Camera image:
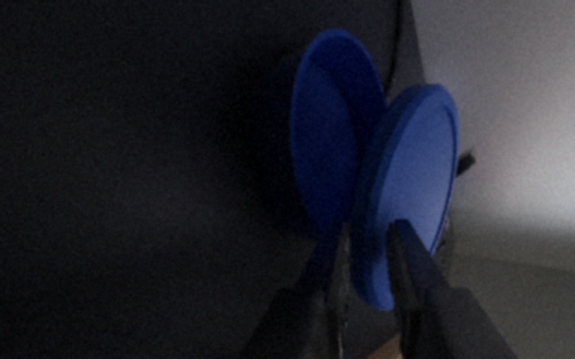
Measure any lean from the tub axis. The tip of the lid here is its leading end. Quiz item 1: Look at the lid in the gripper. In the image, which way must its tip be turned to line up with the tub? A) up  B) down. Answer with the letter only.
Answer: B
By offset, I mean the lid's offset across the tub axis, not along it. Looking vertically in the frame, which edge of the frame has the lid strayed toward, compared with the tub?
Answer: The bottom edge
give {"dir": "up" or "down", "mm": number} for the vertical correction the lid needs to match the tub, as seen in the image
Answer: {"dir": "up", "mm": 21.7}
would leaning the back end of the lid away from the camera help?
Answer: yes
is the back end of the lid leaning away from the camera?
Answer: no
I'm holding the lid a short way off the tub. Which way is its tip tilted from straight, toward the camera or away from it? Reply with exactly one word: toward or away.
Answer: away
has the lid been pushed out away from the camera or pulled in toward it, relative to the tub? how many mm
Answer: pushed out away from the camera, 5.2 mm
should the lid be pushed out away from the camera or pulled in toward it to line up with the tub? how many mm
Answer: pulled in toward the camera, 5.2 mm
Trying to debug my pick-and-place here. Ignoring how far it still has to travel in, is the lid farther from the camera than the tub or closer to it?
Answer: Farther
